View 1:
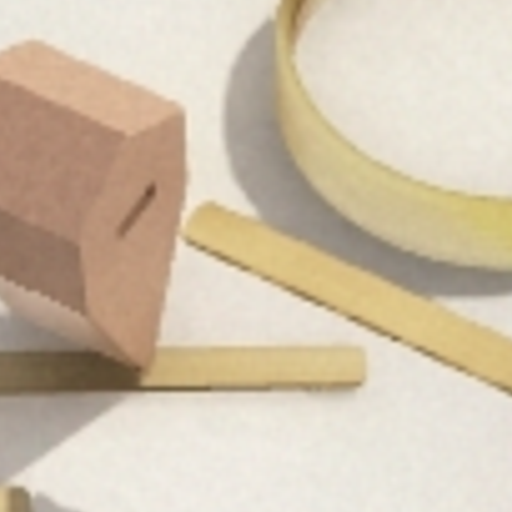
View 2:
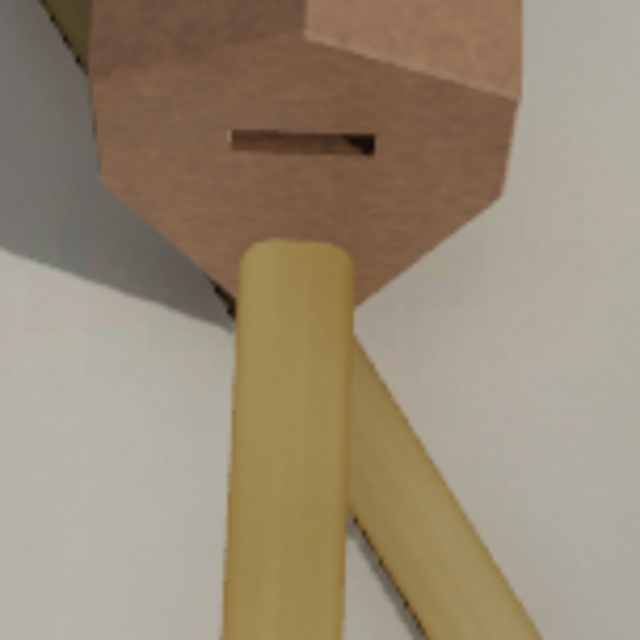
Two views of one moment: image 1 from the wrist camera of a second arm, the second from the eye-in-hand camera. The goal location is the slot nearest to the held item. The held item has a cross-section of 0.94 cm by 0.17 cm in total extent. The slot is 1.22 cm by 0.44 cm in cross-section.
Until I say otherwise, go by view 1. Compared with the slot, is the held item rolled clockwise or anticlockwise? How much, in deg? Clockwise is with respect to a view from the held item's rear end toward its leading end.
2 degrees clockwise
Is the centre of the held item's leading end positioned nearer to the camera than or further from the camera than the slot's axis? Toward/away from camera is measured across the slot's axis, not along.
nearer
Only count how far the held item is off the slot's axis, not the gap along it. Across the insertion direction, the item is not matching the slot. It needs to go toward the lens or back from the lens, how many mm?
Back from the lens, 4.4 mm.
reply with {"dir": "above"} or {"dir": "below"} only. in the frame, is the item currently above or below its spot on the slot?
{"dir": "above"}
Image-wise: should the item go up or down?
Down
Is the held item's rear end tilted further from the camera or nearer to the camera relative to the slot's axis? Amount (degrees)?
0 degrees
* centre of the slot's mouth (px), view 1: (136, 212)
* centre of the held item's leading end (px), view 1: (190, 218)
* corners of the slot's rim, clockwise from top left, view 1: (153, 180), (154, 196), (118, 243), (117, 228)
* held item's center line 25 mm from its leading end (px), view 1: (314, 275)
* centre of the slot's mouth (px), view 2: (302, 143)
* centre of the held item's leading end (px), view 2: (297, 245)
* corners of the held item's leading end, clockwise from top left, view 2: (244, 238), (352, 243), (351, 251), (243, 246)
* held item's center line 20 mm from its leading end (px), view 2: (288, 477)
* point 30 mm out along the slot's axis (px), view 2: (288, 479)
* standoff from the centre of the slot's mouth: 11.5 mm
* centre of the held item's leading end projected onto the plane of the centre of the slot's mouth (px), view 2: (303, 117)
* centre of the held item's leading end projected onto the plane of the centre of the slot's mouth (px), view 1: (134, 192)
